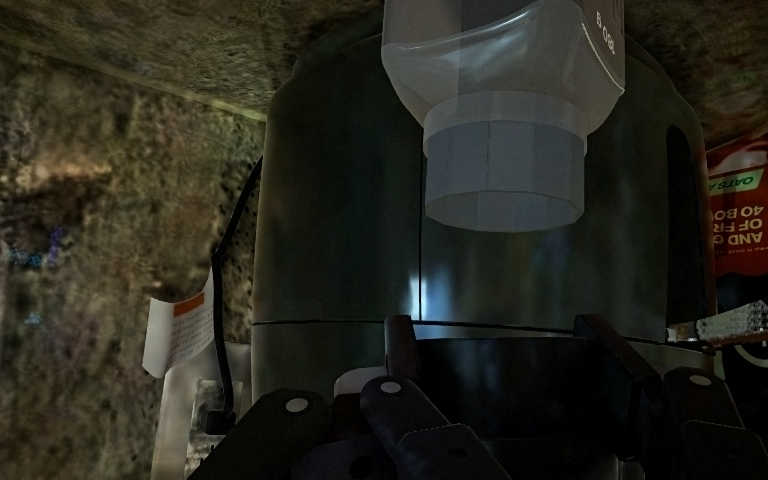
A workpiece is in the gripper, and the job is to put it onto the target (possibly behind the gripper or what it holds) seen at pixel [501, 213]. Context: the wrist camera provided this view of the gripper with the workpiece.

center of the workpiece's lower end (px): [497, 339]
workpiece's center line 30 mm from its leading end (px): [504, 459]
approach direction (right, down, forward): [0.07, -0.97, 0.22]
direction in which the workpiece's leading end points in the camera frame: [-0.02, -0.98, 0.21]
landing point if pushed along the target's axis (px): [501, 221]
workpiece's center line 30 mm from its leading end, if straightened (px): [494, 459]
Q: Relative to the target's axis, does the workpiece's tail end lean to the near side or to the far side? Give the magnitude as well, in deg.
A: far side, 1°
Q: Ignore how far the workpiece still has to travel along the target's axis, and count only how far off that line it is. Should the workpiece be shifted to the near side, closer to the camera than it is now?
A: Yes
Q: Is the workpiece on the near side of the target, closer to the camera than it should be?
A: No
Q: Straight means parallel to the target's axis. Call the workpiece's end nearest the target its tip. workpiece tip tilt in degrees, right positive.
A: -5
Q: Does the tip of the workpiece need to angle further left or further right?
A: Further right
